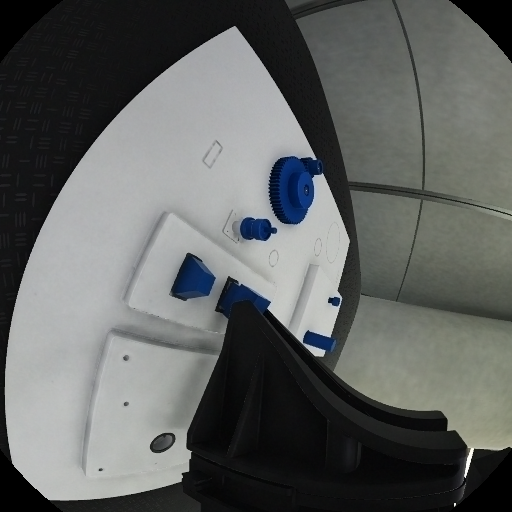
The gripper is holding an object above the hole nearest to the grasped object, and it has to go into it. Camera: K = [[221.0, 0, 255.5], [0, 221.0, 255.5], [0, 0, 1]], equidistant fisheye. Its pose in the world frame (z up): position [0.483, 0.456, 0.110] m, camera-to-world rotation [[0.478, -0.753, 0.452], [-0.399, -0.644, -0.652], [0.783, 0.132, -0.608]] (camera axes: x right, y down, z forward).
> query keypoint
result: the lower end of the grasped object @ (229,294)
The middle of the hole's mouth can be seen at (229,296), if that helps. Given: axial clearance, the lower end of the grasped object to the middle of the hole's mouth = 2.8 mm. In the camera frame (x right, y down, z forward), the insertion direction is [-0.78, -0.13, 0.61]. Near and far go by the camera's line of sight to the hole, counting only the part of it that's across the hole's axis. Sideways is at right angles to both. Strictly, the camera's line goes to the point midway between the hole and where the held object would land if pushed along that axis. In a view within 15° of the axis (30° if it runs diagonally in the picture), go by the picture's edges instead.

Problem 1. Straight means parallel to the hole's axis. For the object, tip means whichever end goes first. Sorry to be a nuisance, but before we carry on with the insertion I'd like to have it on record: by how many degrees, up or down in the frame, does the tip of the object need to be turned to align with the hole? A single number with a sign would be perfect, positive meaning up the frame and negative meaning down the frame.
-14°

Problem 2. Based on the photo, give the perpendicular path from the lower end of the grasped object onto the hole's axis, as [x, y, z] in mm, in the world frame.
[-0.3, -3.4, 0.0]

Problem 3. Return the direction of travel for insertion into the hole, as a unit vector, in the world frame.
[0.00, 0.00, -1.00]

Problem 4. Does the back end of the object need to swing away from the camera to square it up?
Yes

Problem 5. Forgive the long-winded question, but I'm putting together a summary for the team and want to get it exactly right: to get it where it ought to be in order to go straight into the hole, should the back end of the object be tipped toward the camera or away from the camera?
Away

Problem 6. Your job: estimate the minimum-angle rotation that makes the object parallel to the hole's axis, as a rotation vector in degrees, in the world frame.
[2, 16, 0]

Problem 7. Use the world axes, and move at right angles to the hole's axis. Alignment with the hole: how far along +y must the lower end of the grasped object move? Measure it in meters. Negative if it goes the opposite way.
-0.0034
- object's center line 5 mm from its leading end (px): (234,298)
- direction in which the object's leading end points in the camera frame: [-0.61, -0.30, 0.73]
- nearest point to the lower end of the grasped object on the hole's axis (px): (232,297)
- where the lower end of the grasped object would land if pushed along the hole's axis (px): (226,293)
